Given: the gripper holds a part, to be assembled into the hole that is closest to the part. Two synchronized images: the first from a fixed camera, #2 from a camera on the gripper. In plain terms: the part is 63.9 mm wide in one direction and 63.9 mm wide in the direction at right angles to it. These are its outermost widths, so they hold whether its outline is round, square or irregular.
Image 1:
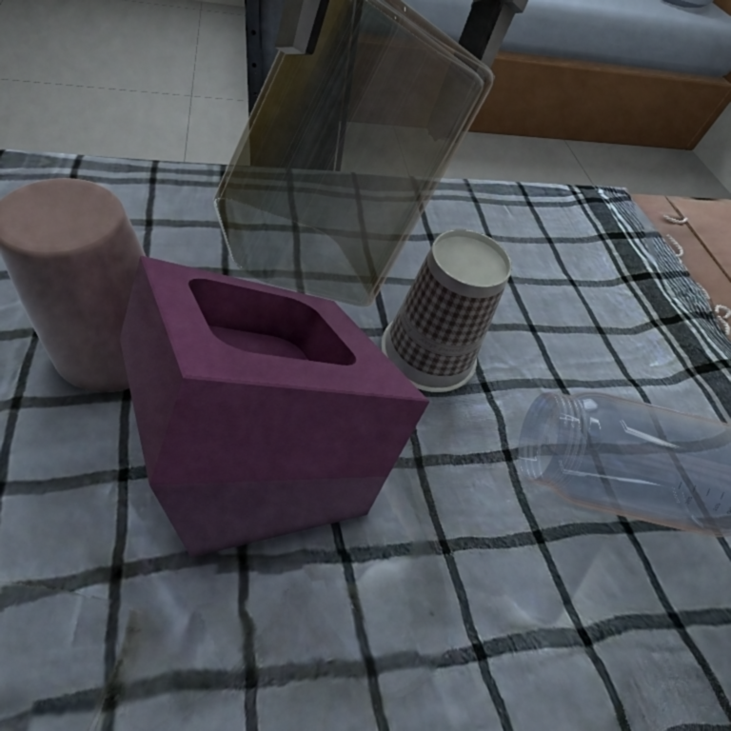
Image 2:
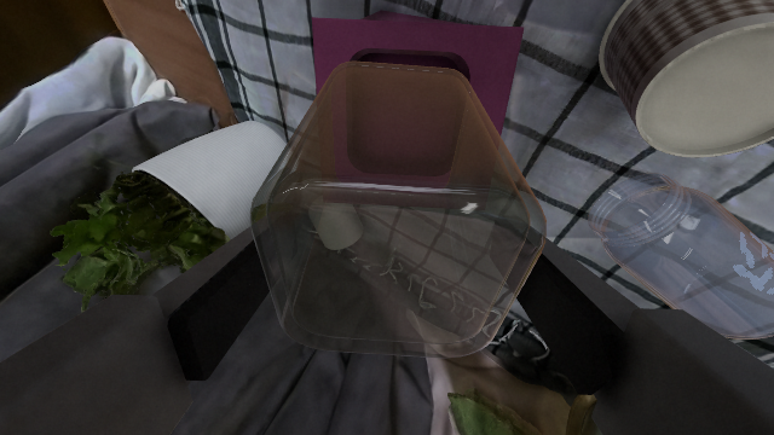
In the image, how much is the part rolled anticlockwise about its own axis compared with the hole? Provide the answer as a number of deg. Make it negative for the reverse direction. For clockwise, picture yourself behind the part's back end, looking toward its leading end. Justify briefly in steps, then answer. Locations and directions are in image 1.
Across its leading end, its midline runs from (220, 228) to (355, 270)
Matched to the hole, that would run from (220, 229) to (354, 269)
So it's rolled about 1° clockwise
Answer: -1

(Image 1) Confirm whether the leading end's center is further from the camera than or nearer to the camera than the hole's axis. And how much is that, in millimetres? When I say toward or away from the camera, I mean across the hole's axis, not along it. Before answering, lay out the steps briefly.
Leading end at (294, 251), hole at (273, 320)
Gap along the axis ≈ 35.5 mm
Pushed straight in, it lands at (266, 324)
Its miss has a component of 6.2 px nearer to the camera
Scale that way ≈ 0.8 px/mm
Offset = 6.2 / 0.8 = 7.8 mm
Answer: nearer, 7.8 mm

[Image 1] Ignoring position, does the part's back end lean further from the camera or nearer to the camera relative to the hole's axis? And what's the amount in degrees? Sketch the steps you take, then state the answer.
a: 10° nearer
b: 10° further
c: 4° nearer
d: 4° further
If it were straight, the part would be seen about 77° from end-on
It's seen about 67° from end-on
Its back end leans 77 - 67 = 10° nearer to the camera, so its leading end points further from the camera
Answer: a

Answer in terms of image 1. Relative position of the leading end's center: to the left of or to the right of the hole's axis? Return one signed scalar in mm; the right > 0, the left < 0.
-2.1

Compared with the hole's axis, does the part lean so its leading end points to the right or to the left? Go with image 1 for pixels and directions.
left

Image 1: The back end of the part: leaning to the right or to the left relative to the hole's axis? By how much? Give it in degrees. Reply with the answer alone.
right, 5°
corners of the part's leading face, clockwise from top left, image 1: (207, 190), (333, 234), (381, 313), (235, 276)
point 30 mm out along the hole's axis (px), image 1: (295, 261)
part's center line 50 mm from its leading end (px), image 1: (349, 138)
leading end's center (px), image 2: (395, 138)
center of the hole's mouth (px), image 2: (405, 118)
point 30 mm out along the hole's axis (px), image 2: (407, 124)
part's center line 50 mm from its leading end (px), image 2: (393, 194)
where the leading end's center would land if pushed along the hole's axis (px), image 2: (395, 128)
